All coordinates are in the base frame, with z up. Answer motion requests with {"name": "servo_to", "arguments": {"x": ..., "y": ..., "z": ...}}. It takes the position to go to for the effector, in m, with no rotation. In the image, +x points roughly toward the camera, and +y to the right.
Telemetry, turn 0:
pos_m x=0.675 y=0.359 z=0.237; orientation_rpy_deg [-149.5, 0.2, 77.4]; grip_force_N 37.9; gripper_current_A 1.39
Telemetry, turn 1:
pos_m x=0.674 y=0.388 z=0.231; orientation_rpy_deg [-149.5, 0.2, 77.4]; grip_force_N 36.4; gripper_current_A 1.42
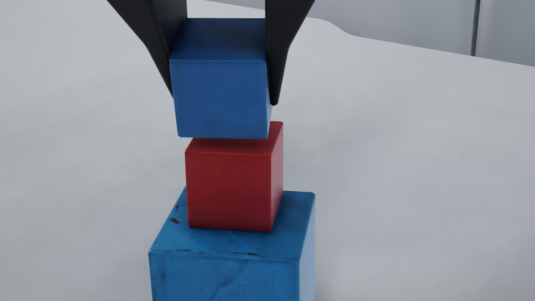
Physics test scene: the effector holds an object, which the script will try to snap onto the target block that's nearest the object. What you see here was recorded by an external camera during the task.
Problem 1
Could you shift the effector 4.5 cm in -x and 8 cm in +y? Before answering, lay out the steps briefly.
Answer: Now at x=0.674 y=0.388 z=0.231
Move by x=-0.045 y=0.080 z=0.000
x: 0.674 - 0.045 = 0.629
y: 0.388 + 0.080 = 0.468
z: 0.231 + 0.000 = 0.231
Final answer: {"name": "servo_to", "arguments": {"x": 0.629, "y": 0.468, "z": 0.231}}
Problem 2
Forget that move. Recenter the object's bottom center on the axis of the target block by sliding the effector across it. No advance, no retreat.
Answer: {"name": "servo_to", "arguments": {"x": 0.675, "y": 0.390, "z": 0.231}}
